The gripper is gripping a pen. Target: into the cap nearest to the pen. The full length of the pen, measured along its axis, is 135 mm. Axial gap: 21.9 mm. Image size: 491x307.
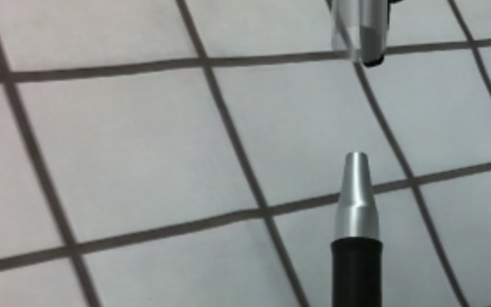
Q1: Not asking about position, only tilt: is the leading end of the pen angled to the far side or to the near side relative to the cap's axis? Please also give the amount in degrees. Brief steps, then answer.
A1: If it were straight, the pen would be seen about 55° from end-on
It's seen about 70° from end-on
Its tail end leans 70 - 55 = 15° to the far side, so its leading end points to the near side
So: Near side, 15°
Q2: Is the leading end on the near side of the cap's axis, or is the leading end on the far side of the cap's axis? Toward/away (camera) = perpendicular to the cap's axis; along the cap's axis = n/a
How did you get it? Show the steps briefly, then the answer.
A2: Leading end at (356, 154), cap at (358, 44)
Gap along the axis ≈ 21.9 mm
Pushed straight in, it lands at (358, 51)
Its miss has a component of 6.3 px to the far side
Scale that way ≈ 3.87 px/mm
Offset = 6.3 / 3.87 = 1.6 mm
So: Far side
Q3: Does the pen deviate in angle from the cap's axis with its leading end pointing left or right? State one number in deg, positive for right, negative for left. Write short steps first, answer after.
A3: Leading end at (356, 154)
20 mm back along its center line: (356, 271)
If it were straight, that would be at (354, 260)
The difference has a component of 2.4 px right
At about 6.26 px/mm, that's 2.4 / 6.26 = 0.4 mm
Its tail end leans asin(0.4 / 20) = 1° that way, so its leading end points left
So: -1
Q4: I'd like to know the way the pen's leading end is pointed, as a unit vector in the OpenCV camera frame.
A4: [-0.01, -0.98, 0.19]
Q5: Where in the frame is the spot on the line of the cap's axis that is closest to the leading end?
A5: (356, 148)
